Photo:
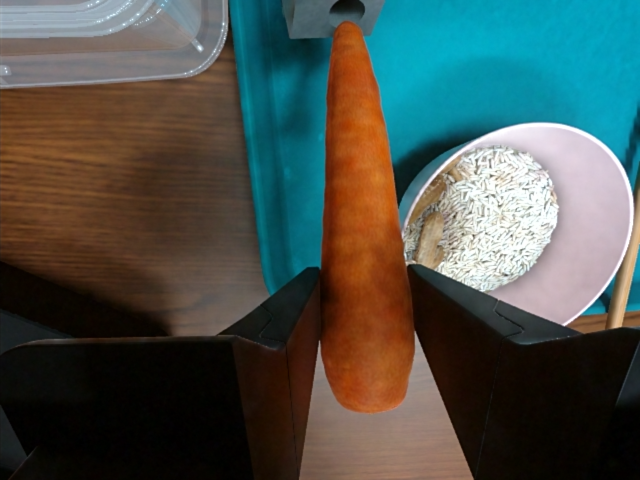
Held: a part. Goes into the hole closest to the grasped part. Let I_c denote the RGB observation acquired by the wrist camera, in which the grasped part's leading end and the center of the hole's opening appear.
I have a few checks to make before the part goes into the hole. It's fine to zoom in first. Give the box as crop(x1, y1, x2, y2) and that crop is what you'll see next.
crop(280, 0, 440, 160)
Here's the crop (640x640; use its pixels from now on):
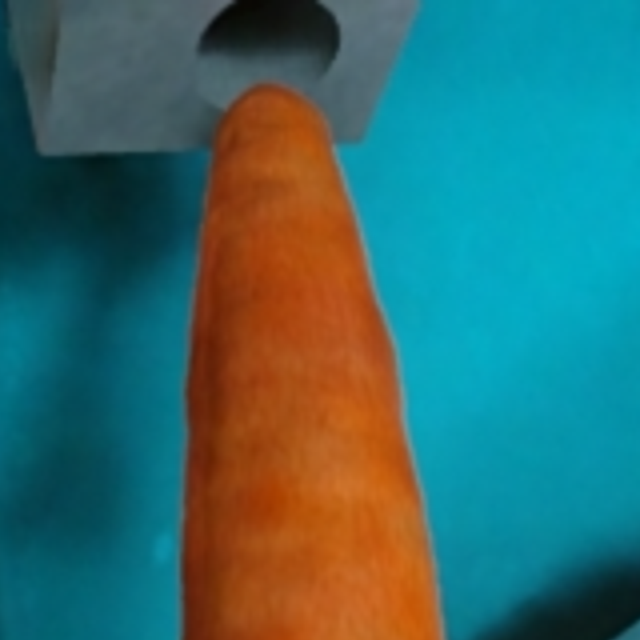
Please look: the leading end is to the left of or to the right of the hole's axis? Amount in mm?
1 mm left
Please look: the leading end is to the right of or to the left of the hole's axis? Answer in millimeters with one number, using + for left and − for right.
+1
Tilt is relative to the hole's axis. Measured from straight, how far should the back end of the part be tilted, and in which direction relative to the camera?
2°, away from the camera
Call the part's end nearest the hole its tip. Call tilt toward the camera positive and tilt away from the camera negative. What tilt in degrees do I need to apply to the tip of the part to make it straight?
+2°
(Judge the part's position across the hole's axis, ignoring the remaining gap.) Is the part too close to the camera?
No.
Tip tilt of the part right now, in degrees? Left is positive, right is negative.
-9°
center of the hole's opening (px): (266, 52)
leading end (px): (267, 95)
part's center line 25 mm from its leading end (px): (282, 346)
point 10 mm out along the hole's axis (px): (289, 150)
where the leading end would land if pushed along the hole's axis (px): (262, 75)
